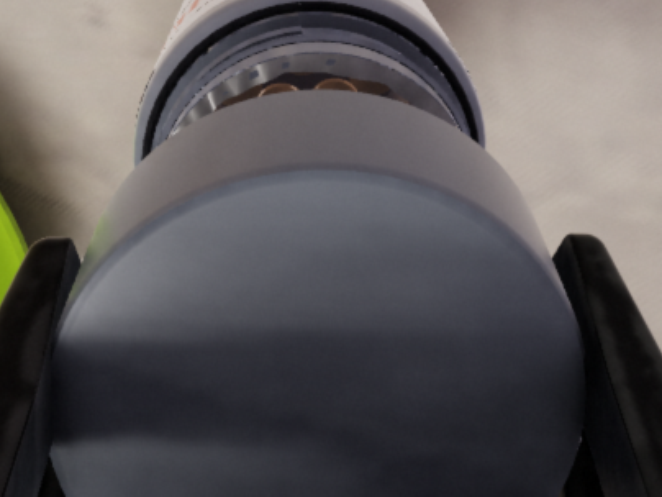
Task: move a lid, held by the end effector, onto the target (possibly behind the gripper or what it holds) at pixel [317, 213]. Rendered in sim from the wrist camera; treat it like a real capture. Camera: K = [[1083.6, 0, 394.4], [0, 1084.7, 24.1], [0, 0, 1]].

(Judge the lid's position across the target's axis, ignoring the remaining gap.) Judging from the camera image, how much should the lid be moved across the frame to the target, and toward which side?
0.7 mm toward the right
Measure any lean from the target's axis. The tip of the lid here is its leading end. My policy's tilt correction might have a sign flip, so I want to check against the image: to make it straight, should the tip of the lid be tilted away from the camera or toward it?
The tip should be tilted away from the camera.
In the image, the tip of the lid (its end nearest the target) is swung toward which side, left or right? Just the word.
right
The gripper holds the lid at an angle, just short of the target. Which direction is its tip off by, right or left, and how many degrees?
Right, 2 degrees
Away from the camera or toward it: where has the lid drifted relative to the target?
Away from it
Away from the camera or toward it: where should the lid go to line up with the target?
Toward it
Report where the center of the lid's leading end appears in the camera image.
x=319, y=309
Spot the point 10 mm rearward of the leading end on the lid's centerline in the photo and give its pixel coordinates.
x=320, y=365
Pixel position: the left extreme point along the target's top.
x=149, y=229
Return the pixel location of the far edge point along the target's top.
x=329, y=363
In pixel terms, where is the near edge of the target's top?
x=304, y=52
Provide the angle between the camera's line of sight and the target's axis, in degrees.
22
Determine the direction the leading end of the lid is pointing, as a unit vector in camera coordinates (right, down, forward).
[-0.07, -0.29, 0.95]
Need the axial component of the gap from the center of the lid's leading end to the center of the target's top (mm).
21.3
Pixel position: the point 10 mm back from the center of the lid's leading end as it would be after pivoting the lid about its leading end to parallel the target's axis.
x=322, y=358
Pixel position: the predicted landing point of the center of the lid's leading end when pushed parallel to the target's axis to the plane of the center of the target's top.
x=313, y=229
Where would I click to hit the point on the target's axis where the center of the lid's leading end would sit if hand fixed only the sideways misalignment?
x=324, y=291
